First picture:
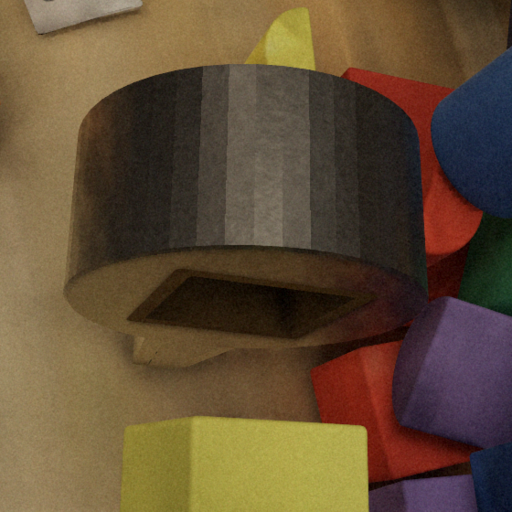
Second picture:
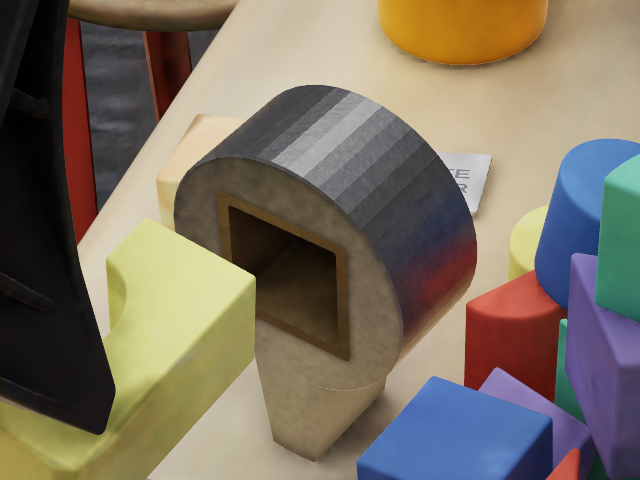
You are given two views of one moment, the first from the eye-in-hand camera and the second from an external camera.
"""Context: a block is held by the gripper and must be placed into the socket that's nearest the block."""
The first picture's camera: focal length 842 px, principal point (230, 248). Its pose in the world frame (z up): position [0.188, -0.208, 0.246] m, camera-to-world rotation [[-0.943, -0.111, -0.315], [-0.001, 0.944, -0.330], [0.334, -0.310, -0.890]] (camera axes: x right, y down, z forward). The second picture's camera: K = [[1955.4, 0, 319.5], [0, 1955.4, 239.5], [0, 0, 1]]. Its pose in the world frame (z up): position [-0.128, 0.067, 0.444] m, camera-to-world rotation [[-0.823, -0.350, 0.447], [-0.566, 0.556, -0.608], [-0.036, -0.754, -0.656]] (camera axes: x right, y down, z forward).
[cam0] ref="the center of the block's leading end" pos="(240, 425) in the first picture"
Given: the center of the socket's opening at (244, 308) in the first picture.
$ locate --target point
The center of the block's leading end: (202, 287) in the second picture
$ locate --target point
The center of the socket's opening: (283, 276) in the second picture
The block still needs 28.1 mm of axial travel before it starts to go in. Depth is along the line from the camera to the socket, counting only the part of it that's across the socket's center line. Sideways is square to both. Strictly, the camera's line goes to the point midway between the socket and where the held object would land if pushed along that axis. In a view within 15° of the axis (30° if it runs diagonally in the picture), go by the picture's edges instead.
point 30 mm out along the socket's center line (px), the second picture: (218, 338)
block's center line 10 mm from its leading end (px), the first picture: (239, 477)
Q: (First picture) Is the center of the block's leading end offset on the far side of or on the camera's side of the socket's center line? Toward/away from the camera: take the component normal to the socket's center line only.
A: camera's side
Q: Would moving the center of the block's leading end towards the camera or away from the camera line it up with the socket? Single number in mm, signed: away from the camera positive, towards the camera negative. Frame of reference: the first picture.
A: 15
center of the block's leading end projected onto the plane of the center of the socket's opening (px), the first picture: (243, 288)
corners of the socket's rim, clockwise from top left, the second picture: (227, 204), (335, 253), (338, 348), (234, 298)
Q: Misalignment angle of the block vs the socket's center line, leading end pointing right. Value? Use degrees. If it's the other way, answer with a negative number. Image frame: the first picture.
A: 0
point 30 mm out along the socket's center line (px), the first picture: (242, 444)
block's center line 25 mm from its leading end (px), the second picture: (145, 346)
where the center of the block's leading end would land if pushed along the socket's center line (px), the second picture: (264, 230)
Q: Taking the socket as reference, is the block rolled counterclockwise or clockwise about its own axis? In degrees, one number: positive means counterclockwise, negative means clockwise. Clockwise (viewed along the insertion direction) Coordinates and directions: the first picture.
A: -7
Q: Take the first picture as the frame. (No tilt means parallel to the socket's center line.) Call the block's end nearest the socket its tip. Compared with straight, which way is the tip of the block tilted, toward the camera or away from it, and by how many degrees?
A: Toward the camera, 4°
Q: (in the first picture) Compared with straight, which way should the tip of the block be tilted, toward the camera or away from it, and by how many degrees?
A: Away from the camera, 4°
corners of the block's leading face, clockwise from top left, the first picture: (122, 425), (194, 414), (369, 424), (275, 433)
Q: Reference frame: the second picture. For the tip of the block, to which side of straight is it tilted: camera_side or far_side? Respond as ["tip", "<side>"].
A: ["tip", "camera_side"]
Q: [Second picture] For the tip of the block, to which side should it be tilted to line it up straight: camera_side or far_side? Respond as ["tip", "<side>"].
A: ["tip", "far_side"]
